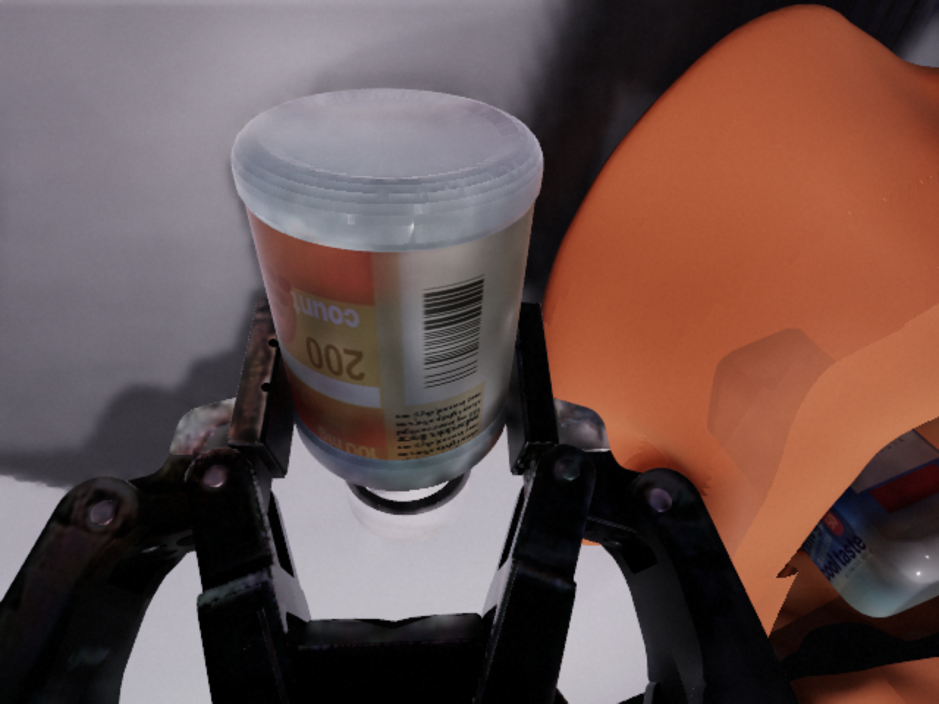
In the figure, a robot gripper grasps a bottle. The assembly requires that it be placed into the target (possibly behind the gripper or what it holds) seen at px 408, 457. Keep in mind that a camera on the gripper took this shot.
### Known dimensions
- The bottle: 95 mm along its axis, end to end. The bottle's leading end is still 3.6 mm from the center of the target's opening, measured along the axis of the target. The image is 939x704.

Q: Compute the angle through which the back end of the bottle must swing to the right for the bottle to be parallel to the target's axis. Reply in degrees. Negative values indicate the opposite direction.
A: 1
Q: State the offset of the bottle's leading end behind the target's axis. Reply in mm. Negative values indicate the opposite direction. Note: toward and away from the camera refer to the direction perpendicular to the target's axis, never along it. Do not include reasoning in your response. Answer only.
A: -2
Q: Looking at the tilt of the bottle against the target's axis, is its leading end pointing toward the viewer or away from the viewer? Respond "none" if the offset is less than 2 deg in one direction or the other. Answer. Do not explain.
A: none
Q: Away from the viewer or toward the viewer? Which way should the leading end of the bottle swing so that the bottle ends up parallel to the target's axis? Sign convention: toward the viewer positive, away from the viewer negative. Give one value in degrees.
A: -1
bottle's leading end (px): [406, 456]
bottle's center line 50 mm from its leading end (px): [400, 322]
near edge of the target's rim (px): [409, 510]
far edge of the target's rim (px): [406, 412]
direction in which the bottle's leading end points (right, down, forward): [-0.05, 0.75, 0.65]
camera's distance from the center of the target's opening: 16.5 cm
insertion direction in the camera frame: [-0.06, 0.74, 0.67]
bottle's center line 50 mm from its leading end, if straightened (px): [402, 325]
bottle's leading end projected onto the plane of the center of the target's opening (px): [406, 463]
